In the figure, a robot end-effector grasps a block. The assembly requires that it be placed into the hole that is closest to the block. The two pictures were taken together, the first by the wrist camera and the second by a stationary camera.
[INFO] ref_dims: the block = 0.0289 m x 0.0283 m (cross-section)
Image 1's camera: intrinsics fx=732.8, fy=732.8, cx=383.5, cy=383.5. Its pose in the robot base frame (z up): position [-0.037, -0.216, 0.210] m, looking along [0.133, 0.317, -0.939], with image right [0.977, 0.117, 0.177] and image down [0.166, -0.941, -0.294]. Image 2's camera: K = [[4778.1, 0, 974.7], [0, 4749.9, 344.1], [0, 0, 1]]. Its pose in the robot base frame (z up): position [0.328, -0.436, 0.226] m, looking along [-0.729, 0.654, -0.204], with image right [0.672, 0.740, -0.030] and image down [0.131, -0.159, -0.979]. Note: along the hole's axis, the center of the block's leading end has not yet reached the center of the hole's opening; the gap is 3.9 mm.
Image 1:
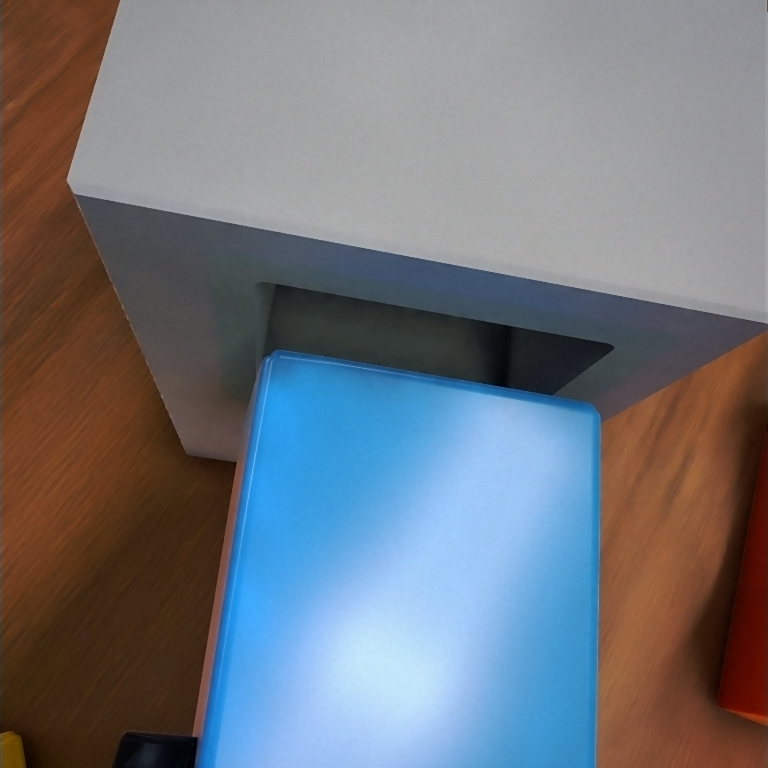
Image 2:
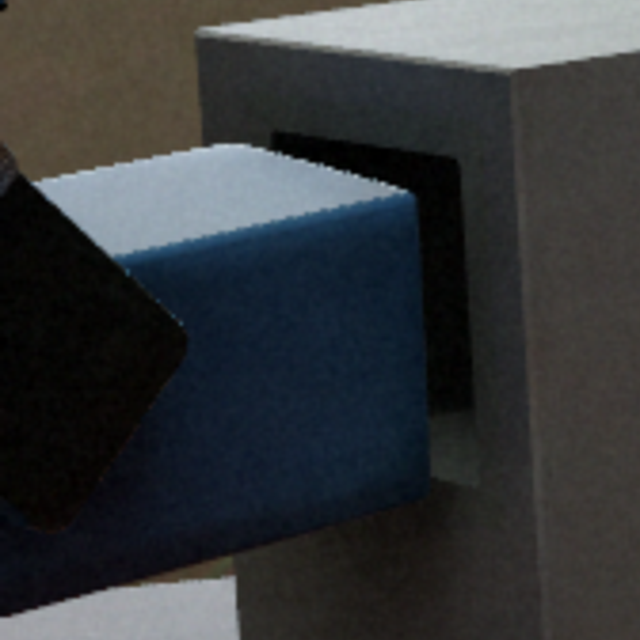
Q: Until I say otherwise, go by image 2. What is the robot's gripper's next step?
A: Tilt the block's rear end 3° up in the image, pivoting on its leading end. Turn it 5° counterclockwise, as seen from its rear end. Then guide it straight in.

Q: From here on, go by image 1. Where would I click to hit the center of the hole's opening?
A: x=406, y=372

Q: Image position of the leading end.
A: x=397, y=411

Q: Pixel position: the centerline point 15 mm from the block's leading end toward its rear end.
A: x=381, y=570

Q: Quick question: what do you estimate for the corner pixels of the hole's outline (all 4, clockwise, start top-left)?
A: x=255, y=280, x=619, y=345, x=502, y=432, x=255, y=392

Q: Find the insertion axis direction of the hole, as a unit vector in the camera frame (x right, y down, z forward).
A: [0.12, -0.94, 0.32]

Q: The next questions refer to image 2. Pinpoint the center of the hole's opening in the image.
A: x=373, y=305

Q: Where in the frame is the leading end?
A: x=336, y=317

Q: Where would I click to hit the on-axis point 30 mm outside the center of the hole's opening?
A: x=88, y=358

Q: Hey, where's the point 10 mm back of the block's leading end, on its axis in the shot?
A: x=244, y=339

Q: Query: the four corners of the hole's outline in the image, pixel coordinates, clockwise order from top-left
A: x=270, y=129, x=459, y=157, x=480, y=488, x=292, y=445

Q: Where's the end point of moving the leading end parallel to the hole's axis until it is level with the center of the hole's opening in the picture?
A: x=371, y=310

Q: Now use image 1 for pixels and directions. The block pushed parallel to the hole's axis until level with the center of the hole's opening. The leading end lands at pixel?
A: x=402, y=374
